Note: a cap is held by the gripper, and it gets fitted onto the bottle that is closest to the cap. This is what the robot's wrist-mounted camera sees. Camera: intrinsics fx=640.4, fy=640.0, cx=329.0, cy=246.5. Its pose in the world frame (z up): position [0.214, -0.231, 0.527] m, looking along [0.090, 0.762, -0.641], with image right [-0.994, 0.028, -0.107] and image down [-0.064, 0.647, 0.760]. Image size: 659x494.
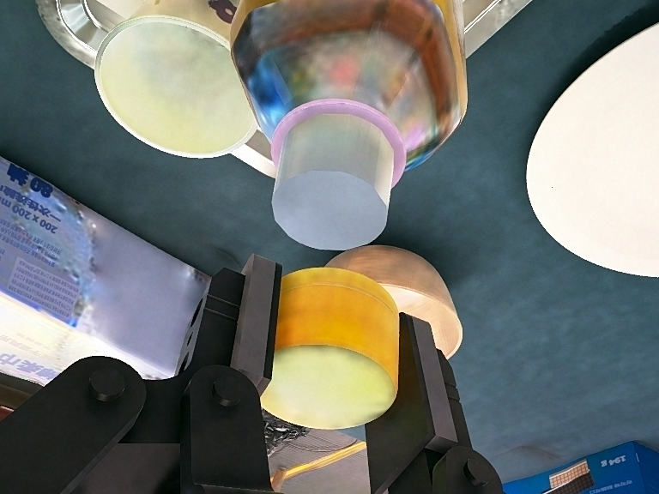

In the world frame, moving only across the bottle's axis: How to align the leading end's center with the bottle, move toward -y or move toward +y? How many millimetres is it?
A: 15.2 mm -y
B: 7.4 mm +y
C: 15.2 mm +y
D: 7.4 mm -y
A
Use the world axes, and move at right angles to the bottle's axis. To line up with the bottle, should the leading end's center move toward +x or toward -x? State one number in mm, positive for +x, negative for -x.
+1.5
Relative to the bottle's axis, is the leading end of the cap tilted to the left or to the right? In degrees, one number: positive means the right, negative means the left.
-1
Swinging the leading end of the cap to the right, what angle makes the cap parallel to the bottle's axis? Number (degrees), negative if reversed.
+1
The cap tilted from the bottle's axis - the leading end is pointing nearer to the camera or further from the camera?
Further
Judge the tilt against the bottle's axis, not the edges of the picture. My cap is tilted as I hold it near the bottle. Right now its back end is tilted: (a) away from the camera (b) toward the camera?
b
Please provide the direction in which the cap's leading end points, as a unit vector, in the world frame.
[0.04, 0.11, -0.99]
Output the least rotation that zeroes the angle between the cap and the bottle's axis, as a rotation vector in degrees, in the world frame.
[-6, 2, 0]
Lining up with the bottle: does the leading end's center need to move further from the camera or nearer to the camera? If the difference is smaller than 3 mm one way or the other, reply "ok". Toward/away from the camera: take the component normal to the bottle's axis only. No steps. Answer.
Nearer
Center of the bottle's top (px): [329, 213]
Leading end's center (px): [329, 315]
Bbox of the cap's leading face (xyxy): [260, 266, 399, 357]
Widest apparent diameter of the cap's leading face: 139 px
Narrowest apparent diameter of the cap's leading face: 90 px
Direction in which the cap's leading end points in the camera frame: [0.07, -0.69, 0.72]
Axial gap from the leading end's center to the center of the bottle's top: 18.0 mm
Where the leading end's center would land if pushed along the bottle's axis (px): [336, 255]
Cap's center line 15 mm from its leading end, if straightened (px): [321, 372]
